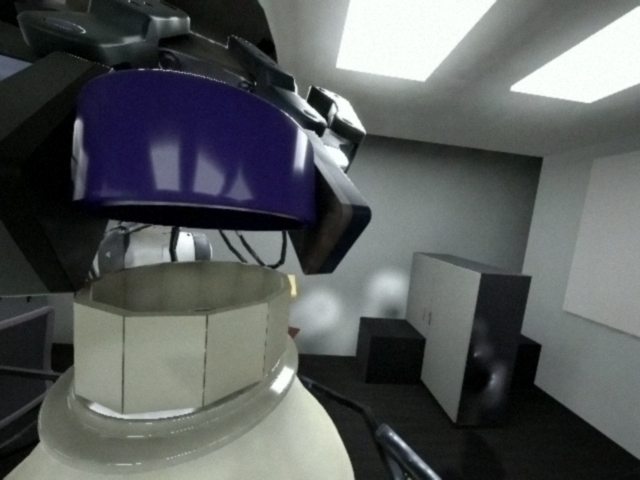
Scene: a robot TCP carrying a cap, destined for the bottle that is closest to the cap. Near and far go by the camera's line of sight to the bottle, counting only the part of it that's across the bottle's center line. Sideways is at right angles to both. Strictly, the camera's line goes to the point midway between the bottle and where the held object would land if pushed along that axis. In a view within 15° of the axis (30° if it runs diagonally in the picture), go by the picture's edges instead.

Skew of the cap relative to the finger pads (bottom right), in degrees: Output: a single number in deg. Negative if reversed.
0
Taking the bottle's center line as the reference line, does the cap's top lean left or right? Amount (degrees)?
Left, 1°
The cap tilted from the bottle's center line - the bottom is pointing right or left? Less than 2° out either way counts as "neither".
neither
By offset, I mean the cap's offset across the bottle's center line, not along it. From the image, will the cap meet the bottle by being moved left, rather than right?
Yes
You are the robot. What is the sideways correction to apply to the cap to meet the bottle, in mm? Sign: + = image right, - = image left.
-1.9 mm
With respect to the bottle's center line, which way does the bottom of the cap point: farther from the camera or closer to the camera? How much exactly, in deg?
Closer, 9°
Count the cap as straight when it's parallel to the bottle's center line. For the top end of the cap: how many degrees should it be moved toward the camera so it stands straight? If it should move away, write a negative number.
+9°
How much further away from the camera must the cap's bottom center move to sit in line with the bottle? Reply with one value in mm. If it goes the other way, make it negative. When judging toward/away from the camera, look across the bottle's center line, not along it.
-1.3
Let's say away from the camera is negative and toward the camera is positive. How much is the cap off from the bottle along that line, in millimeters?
-1.3 mm
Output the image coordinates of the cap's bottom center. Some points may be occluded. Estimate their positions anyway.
(217, 224)
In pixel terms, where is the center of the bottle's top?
(204, 277)
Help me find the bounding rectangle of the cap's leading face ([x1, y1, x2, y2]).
[65, 205, 315, 232]
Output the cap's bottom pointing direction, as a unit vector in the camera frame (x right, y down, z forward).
[-0.01, 1.00, -0.04]
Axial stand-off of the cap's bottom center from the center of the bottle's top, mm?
10.8 mm
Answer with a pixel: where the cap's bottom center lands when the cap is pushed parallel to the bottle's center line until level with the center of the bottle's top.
(214, 275)
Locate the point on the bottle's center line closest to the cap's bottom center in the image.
(206, 224)
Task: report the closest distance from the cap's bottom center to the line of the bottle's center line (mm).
2.3 mm
